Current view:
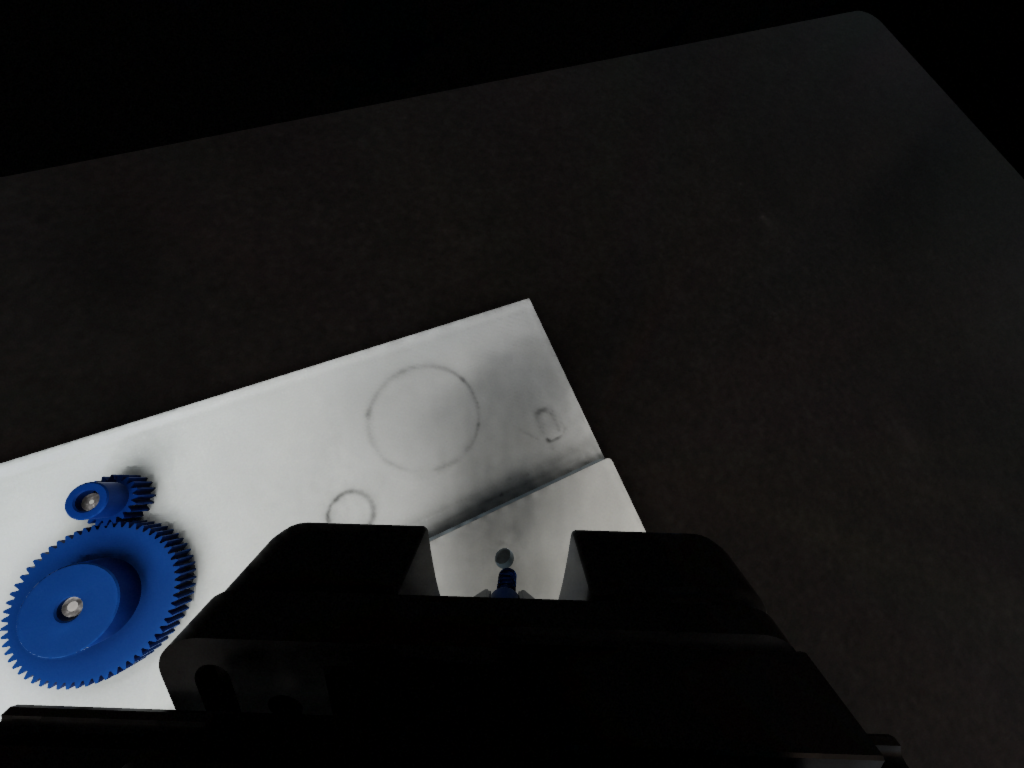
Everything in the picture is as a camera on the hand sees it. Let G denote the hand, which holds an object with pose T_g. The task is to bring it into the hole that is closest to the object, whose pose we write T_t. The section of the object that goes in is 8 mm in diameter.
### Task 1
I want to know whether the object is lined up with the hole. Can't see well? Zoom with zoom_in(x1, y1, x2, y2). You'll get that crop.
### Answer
zoom_in(440, 520, 540, 620)
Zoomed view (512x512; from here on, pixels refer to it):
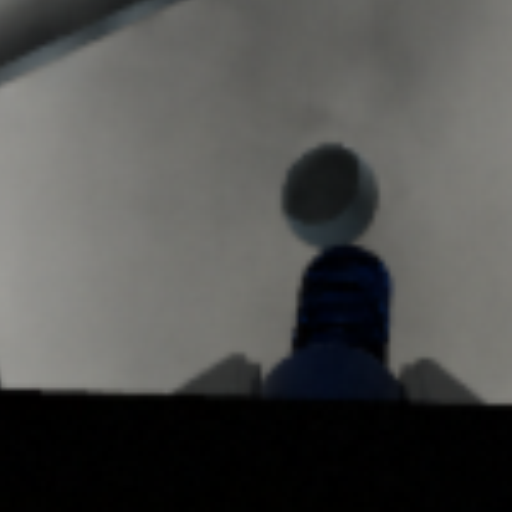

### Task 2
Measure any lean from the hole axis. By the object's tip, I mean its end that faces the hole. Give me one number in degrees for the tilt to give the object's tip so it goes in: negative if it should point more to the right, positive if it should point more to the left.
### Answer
+12°

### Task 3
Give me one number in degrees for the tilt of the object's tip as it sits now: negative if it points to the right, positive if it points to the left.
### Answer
-12°

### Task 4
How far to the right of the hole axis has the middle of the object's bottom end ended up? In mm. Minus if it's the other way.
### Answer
-0.7

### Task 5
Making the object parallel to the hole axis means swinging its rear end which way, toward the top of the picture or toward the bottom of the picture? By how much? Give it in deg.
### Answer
20° up

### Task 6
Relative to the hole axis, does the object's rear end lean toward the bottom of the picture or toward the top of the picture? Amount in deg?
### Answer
20° down

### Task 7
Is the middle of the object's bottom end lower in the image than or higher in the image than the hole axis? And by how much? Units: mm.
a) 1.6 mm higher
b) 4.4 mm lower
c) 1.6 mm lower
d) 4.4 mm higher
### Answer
b

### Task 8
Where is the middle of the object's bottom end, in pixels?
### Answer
x=346, y=285

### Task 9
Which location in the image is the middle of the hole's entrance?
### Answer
x=330, y=196

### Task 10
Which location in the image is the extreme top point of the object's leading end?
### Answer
x=345, y=240

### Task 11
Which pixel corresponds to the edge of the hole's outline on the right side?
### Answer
x=377, y=194

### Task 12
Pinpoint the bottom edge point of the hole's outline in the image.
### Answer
x=330, y=249

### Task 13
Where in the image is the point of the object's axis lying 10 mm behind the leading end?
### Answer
x=338, y=359

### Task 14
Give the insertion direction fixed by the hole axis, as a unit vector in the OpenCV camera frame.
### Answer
[-0.16, 0.27, 0.95]

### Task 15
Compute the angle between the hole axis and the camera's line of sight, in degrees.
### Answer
13

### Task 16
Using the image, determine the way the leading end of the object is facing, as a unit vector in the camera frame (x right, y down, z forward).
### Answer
[0.05, -0.07, 1.00]

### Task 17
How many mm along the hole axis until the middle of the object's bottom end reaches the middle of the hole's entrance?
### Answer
Can't tell exactly when looking along the axis: roughly 12 to 33 mm. A side view would settle it.

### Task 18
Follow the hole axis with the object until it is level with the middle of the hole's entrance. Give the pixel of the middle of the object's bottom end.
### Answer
x=322, y=246

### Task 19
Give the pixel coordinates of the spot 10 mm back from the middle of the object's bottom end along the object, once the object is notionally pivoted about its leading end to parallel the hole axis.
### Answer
x=364, y=315
